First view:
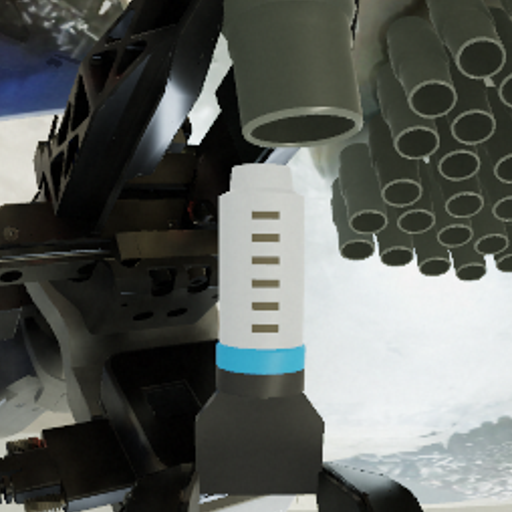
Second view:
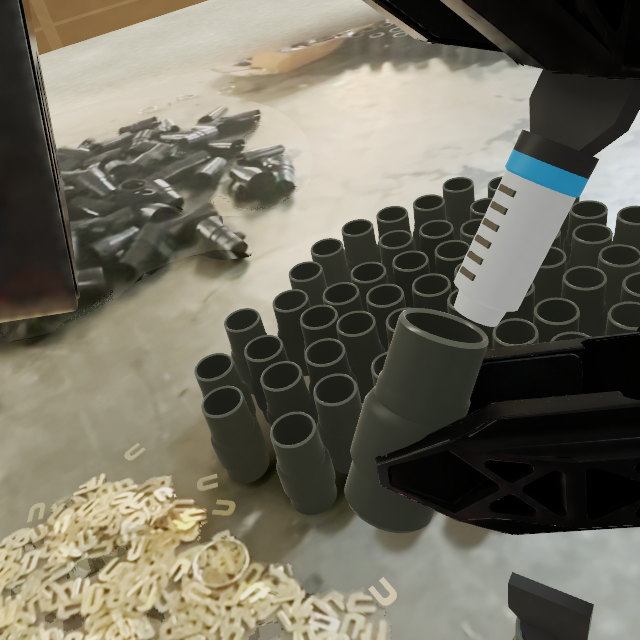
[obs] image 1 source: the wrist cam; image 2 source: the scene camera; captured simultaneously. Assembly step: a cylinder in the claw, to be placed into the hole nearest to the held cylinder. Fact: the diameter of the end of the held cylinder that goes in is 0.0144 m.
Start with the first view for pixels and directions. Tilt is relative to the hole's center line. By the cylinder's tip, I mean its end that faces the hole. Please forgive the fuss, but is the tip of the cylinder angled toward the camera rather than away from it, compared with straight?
Yes

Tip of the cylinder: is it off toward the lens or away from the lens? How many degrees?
Toward the lens, 4°

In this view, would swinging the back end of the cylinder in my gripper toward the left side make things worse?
Yes

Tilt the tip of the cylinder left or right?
Left

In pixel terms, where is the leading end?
(261,168)

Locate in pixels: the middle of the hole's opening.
(303,132)

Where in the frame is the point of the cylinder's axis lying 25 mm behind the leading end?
(261,313)

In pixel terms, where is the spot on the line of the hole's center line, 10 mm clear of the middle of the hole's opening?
(310,188)

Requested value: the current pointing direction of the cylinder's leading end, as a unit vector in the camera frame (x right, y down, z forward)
[-0.01, -0.98, -0.22]

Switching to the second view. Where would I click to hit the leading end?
(475,315)

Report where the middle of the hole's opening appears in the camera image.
(444,325)

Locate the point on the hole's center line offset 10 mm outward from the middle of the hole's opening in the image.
(457,284)

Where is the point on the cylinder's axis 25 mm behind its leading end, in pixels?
(529,206)

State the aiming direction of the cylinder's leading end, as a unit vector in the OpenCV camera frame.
[-0.34, 0.87, 0.36]

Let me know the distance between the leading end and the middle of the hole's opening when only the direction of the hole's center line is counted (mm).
5.8

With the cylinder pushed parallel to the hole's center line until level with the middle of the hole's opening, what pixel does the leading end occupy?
(467,339)

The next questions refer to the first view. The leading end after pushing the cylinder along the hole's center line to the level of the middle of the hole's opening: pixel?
(257,136)

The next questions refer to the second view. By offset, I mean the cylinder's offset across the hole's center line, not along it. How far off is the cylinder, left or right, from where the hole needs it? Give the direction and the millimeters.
5.7 mm right
